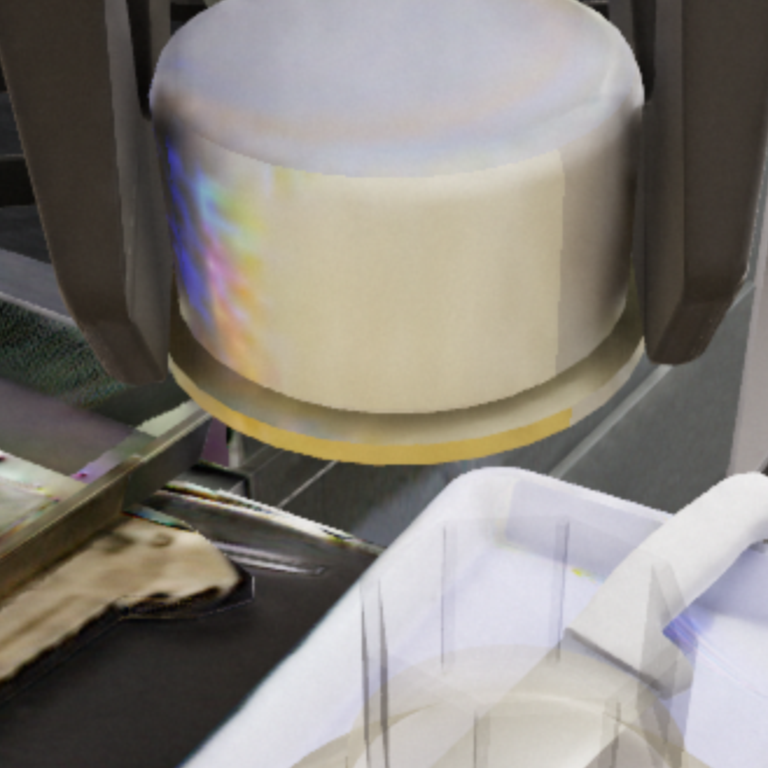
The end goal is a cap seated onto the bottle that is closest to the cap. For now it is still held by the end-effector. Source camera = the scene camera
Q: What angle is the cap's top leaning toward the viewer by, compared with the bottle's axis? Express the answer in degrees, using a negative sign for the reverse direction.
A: 6

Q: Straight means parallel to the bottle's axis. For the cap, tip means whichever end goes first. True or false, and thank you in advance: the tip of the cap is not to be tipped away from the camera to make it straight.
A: True

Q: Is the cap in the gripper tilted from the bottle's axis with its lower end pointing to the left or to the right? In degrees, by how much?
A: Right, 1°

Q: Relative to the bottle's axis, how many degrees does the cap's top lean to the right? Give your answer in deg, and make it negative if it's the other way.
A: -1

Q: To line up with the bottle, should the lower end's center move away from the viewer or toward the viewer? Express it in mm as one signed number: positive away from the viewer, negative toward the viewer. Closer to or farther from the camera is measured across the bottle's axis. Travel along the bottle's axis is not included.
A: -4

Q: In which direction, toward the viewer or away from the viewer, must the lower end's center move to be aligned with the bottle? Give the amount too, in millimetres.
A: Toward, 4 mm
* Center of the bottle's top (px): (526, 607)
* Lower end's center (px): (405, 314)
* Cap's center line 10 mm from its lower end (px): (400, 179)
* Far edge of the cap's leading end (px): (414, 193)
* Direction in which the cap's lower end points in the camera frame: [-0.01, 0.72, 0.70]
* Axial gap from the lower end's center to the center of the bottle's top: 21 mm
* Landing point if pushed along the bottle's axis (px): (405, 569)
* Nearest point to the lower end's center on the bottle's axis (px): (541, 348)
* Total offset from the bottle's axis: 10 mm
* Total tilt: 6°
